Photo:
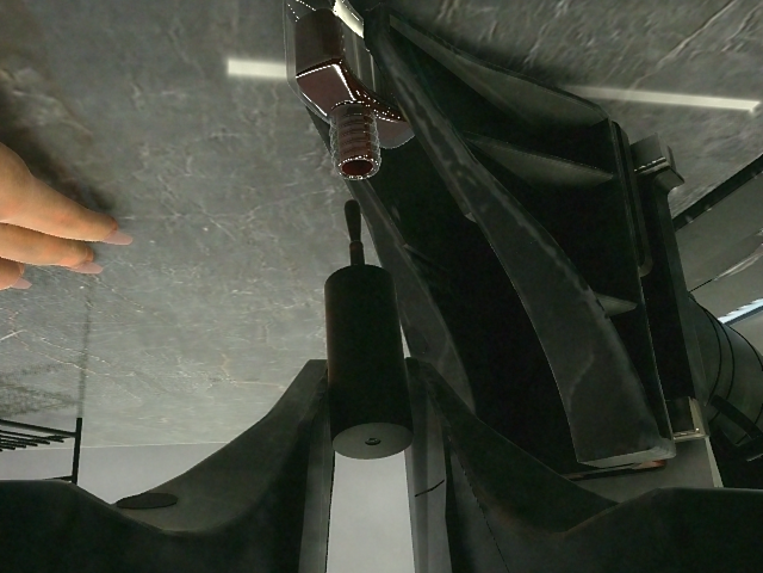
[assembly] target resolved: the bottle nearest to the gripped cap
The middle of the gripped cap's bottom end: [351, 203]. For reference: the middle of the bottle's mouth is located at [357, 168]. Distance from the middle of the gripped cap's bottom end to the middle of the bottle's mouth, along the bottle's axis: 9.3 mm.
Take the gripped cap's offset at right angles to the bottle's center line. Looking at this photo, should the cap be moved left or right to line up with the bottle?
It should be moved right.

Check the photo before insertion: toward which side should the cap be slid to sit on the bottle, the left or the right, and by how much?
The right, 1.9 mm

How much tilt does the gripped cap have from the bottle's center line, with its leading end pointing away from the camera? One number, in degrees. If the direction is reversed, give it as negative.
18

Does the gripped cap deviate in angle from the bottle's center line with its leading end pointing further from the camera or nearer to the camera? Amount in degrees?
18° further

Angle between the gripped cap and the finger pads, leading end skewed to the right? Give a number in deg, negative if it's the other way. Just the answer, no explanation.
-4

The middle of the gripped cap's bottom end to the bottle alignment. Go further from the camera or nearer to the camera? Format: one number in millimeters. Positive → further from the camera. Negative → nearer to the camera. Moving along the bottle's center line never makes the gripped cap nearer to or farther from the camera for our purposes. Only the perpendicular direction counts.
-0.2
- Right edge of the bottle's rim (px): [372, 167]
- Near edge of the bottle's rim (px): [356, 159]
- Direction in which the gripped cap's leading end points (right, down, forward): [-0.09, -0.78, 0.62]
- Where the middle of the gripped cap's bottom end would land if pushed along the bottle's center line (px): [349, 169]
